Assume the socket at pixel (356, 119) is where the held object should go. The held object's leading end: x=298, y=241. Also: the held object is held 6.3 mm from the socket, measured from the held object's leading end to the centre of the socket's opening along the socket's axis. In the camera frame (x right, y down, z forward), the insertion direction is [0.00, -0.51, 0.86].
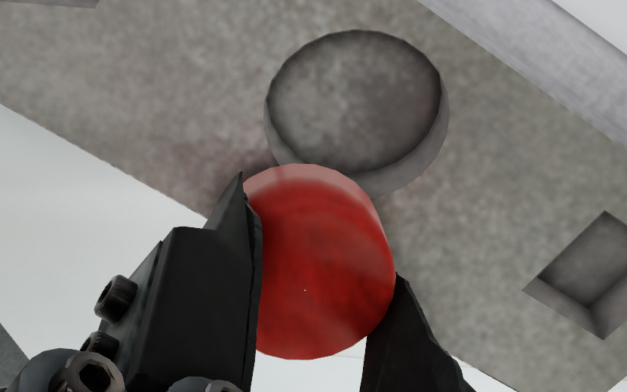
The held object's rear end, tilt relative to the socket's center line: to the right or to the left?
right
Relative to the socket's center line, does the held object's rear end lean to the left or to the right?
right
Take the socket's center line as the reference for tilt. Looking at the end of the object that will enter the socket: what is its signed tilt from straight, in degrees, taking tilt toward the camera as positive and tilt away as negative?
-6°
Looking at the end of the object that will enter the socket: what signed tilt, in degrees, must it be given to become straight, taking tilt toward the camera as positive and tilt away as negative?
6°
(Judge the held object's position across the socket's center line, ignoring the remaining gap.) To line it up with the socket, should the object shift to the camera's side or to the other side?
the camera's side
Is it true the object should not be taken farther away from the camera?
Yes
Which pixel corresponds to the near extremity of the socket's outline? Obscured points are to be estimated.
x=355, y=28
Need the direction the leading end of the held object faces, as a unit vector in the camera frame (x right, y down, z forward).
[-0.08, -0.41, 0.91]
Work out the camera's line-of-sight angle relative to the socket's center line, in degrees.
25
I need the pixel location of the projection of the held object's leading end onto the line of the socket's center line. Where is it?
x=358, y=135
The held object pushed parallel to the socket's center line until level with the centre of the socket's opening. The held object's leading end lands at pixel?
x=298, y=222
